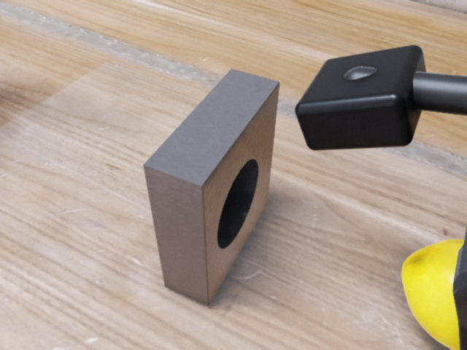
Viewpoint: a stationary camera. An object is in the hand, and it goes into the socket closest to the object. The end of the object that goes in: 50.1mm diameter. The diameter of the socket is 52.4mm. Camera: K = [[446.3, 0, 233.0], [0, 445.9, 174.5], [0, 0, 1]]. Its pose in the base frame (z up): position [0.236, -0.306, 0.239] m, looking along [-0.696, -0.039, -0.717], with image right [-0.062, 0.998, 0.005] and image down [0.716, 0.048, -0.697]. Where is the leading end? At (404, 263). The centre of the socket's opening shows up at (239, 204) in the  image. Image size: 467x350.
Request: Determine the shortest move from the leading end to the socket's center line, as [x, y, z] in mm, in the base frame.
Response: [8.6, -3.5, 10.3]
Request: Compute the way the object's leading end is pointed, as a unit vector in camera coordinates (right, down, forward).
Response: [-0.88, -0.45, 0.17]
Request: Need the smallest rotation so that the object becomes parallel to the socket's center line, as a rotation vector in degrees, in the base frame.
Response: [10, -4, 1]
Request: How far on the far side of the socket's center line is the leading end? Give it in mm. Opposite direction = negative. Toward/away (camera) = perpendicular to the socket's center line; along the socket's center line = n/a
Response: +14
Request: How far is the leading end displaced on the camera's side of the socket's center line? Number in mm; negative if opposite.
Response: -14
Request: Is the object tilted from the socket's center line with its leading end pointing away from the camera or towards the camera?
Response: Towards
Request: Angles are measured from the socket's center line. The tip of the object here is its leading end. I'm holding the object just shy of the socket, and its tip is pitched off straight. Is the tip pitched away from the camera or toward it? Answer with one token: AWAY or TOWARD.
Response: TOWARD
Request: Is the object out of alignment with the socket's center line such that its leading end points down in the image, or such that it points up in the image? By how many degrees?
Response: Up, 7°
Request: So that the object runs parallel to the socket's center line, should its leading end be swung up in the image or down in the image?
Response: Down
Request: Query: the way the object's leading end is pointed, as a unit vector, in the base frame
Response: [-0.38, -0.91, 0.19]
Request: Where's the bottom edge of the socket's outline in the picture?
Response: (222, 249)
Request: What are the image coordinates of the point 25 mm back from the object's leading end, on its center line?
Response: (450, 286)
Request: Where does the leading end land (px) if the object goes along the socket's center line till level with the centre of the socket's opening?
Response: (245, 204)
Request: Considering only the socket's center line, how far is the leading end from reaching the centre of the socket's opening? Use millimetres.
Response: 90 mm
